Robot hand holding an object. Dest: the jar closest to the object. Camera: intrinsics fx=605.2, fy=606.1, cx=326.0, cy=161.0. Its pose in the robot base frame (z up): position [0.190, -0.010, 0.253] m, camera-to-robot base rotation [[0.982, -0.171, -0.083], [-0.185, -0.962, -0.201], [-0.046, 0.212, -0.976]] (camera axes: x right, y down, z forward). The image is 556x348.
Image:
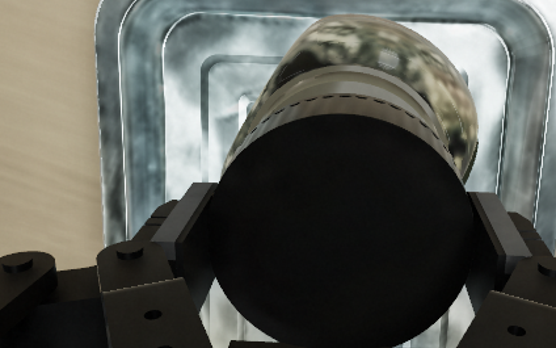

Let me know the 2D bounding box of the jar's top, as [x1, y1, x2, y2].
[244, 80, 443, 275]
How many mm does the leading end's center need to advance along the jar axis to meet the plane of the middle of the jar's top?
Unclear from nearly end-on: probably 3 to 21 mm. A look from the side would help.
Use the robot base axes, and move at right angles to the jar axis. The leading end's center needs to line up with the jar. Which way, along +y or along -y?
+y
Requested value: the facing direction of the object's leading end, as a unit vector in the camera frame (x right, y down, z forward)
[0.05, -0.33, 0.94]
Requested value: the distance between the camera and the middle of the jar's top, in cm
16.7 cm
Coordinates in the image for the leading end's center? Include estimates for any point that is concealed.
[342, 210]
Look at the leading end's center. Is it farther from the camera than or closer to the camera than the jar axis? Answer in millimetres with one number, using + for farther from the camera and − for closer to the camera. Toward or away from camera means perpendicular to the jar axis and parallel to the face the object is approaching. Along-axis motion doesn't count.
5.6
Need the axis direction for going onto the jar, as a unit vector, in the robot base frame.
[0.00, 0.00, -1.00]
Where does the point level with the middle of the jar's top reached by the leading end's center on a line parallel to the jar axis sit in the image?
[342, 200]
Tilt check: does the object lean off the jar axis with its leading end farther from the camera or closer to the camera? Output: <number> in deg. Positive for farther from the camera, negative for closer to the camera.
-7
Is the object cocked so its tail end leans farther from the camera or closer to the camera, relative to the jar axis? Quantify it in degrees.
farther, 7°
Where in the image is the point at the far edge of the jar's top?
[337, 275]
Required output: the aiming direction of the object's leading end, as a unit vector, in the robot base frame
[0.03, 0.12, -0.99]
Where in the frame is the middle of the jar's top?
[343, 181]
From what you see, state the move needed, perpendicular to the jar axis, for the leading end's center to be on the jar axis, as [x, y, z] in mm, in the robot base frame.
[1.3, 5.4, 0.0]
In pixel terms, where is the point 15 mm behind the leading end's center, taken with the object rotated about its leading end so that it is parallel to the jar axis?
[340, 229]
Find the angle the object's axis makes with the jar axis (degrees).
7°
